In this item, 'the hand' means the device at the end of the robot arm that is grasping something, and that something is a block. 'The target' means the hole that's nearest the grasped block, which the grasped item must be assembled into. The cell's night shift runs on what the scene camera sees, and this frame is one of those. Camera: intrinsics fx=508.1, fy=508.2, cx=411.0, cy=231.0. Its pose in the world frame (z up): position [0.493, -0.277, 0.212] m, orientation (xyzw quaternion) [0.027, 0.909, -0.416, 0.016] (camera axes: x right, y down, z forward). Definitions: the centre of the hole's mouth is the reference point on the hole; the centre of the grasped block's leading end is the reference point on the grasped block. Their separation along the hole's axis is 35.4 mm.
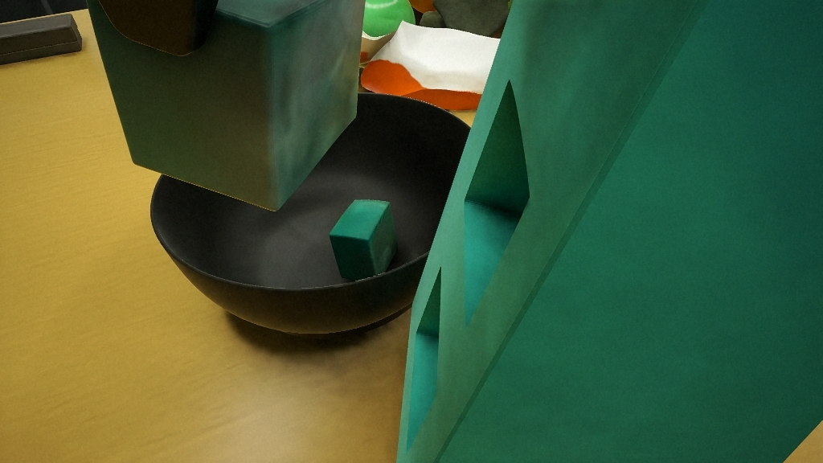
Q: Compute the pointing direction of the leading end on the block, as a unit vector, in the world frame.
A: [-0.93, 0.31, -0.21]
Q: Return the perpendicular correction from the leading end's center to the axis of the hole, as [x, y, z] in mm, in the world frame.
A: [4.7, -6.8, -20.5]
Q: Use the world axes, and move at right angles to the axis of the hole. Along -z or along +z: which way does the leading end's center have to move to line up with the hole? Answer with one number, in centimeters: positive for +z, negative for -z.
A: -2.05
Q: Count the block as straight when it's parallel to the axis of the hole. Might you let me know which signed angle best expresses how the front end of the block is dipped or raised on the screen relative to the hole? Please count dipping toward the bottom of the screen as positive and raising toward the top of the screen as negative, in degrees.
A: +4°
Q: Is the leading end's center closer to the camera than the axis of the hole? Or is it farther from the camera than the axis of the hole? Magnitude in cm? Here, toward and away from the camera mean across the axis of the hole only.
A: 1.64 cm closer
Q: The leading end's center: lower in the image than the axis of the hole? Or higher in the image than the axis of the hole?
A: Higher
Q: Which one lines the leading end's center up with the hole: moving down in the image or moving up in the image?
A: Down
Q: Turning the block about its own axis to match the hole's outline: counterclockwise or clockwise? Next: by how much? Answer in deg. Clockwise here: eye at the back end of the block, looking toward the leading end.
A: 1° clockwise
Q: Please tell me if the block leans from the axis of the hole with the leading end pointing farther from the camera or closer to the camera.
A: Closer
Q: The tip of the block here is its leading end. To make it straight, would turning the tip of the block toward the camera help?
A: No
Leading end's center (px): [332, 85]
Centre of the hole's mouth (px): [488, 199]
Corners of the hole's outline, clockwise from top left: [511, 69], [531, 196], [463, 337], [464, 200]
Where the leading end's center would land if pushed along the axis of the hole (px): [525, 130]
